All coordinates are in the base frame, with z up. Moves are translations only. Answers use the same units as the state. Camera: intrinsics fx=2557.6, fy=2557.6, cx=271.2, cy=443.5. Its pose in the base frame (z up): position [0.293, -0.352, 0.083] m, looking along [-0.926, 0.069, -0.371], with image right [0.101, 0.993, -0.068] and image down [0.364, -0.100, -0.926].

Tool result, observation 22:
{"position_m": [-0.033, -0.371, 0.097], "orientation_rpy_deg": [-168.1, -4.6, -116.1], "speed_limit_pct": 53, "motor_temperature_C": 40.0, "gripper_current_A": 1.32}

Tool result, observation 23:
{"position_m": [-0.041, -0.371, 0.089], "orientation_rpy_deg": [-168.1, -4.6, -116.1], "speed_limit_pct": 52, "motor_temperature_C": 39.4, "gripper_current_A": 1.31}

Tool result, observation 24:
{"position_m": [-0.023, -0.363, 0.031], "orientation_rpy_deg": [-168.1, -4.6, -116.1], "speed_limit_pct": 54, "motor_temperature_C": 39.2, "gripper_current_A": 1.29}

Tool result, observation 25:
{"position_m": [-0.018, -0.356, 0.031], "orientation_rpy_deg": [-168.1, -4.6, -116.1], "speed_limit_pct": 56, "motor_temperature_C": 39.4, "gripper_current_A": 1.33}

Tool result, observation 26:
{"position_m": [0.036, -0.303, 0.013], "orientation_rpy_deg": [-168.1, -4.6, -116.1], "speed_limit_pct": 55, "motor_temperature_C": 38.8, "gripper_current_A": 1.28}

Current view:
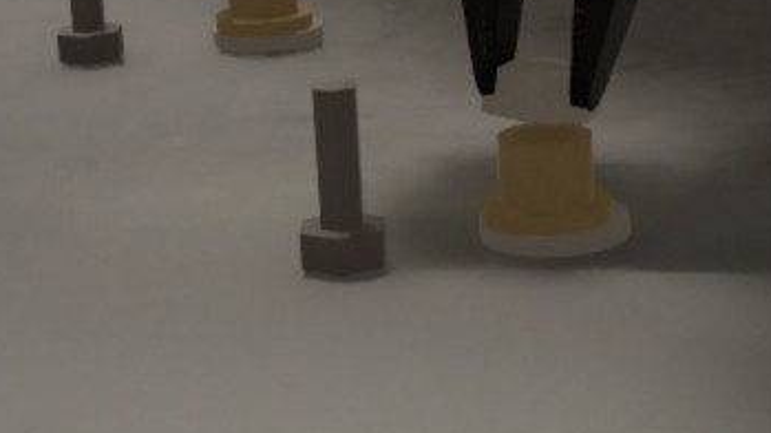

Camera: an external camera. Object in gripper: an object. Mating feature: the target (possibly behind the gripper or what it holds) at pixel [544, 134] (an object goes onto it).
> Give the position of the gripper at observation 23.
[-0.041, -0.371, 0.089]
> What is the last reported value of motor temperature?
38.8 C
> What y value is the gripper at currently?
-0.303 m
